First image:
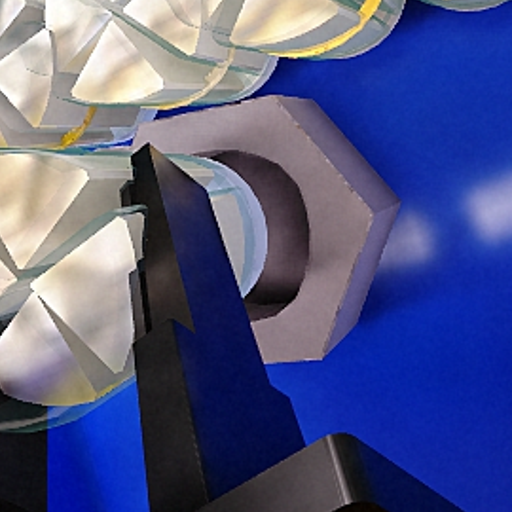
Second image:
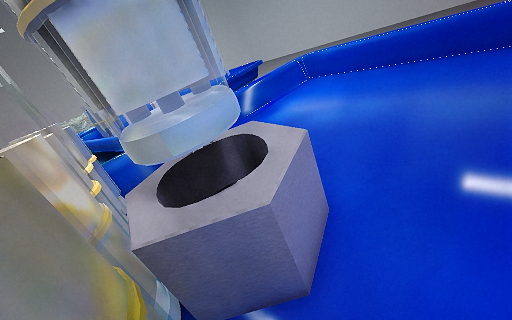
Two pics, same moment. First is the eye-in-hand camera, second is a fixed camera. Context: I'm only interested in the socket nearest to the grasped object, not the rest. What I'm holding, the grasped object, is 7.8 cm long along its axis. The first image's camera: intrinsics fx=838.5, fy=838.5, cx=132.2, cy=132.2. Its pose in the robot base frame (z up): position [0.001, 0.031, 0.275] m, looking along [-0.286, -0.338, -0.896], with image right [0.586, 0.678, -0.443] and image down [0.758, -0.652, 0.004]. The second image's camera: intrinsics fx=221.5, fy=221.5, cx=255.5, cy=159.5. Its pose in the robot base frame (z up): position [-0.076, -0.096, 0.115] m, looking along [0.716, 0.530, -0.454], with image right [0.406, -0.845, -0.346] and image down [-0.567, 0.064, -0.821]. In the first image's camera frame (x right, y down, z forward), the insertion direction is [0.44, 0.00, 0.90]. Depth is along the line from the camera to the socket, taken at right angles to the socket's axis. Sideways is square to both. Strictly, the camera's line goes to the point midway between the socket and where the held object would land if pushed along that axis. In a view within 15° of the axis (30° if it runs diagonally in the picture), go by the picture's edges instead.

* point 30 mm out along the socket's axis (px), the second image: (167, 82)
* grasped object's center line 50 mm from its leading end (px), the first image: (85, 265)
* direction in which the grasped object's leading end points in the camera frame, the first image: [0.44, 0.00, 0.90]
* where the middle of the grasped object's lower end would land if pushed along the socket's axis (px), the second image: (208, 168)
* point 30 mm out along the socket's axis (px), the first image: (175, 252)
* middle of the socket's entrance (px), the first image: (224, 235)
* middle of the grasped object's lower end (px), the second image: (189, 134)
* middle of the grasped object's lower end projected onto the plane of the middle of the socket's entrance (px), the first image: (213, 228)
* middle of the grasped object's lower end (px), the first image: (192, 235)
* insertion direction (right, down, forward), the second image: [0.35, 0.82, 0.45]
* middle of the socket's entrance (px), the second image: (211, 163)
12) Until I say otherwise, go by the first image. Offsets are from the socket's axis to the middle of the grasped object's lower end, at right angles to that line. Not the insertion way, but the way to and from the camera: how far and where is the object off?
2.1 mm too far from the camera
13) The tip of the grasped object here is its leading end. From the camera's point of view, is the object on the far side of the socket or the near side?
The far side
